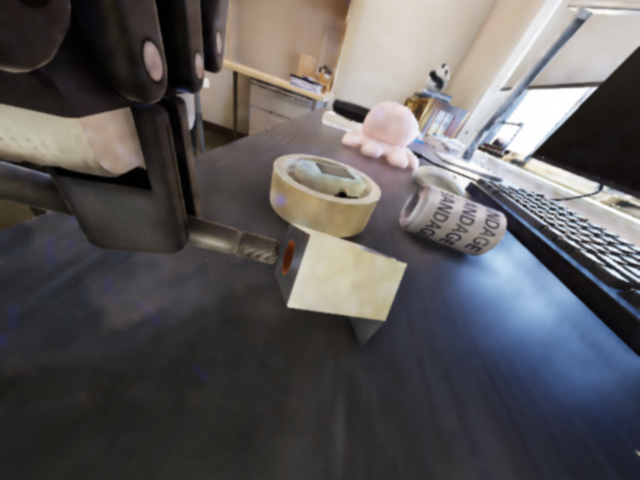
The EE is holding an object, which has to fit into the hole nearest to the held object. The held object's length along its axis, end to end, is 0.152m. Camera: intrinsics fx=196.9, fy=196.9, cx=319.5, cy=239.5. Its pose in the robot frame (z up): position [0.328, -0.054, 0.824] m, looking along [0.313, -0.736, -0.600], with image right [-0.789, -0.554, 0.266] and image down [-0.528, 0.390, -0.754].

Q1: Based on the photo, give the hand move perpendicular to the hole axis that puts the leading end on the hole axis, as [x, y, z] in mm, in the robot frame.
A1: [-0.3, 0.3, -0.2]
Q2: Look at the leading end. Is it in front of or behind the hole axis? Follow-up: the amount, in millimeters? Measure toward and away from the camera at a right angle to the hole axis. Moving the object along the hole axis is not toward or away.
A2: 0.1 mm behind
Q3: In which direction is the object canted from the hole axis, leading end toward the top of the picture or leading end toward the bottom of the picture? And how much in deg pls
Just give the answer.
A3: 1° down
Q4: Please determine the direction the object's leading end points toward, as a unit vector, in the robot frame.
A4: [-0.72, -0.66, -0.20]
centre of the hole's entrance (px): (287, 256)
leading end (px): (276, 252)
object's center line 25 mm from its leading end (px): (203, 233)
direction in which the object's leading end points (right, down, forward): [0.88, 0.28, 0.38]
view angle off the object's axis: 79°
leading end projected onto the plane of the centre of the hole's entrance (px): (288, 255)
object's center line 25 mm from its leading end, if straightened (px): (203, 234)
